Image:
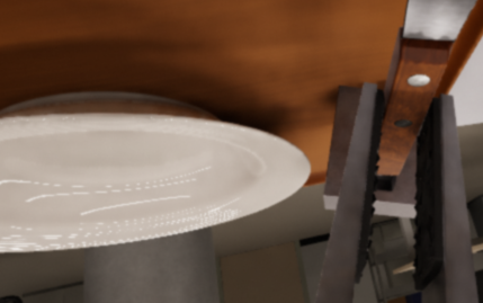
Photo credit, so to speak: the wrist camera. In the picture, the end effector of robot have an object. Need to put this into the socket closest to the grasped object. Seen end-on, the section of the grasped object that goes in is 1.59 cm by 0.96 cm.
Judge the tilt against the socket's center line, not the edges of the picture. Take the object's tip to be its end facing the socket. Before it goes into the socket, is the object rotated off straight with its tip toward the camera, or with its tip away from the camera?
It's rotated with its tip away from the camera.

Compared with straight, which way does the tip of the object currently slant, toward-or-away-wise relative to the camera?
Away from the camera

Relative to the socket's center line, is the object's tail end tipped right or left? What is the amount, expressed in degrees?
0 degrees

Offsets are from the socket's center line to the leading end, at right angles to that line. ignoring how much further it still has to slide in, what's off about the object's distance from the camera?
it's too close

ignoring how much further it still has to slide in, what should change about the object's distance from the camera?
make it farther

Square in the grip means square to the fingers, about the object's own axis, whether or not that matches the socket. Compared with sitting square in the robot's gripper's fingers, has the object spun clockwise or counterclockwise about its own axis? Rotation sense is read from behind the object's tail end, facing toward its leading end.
Counterclockwise

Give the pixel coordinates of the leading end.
(384, 165)

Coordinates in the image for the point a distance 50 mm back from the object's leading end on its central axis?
(399, 122)

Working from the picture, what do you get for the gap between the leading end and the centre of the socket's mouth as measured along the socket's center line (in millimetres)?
28.5 mm

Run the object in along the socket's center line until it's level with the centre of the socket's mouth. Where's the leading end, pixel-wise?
(378, 183)
